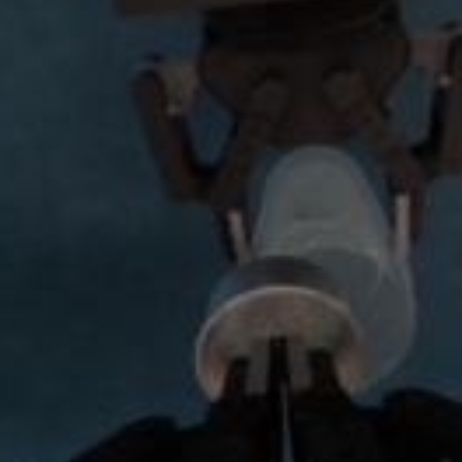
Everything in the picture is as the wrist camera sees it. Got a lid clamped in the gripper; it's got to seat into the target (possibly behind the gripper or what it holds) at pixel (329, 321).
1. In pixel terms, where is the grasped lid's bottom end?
(278, 319)
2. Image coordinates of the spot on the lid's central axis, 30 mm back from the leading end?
(282, 379)
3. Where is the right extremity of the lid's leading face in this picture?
(349, 315)
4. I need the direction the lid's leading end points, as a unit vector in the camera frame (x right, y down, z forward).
[-0.06, -0.39, 0.92]
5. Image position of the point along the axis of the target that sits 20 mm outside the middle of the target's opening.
(332, 348)
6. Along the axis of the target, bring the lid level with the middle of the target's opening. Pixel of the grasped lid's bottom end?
(279, 303)
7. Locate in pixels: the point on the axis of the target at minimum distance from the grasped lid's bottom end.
(331, 338)
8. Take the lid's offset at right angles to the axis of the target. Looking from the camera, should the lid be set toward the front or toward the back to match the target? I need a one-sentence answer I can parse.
It should be set toward the back.
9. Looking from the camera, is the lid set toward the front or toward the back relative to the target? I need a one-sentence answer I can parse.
It is set toward the front.
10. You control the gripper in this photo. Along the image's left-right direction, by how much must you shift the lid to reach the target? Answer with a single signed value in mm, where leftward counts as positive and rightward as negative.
-17.6 mm
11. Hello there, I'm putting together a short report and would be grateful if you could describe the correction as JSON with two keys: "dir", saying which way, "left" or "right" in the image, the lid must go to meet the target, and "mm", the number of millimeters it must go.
{"dir": "right", "mm": 17.6}
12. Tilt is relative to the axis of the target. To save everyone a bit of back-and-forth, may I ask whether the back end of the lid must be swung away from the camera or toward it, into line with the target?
Toward
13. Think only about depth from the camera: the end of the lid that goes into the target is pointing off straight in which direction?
Toward the camera
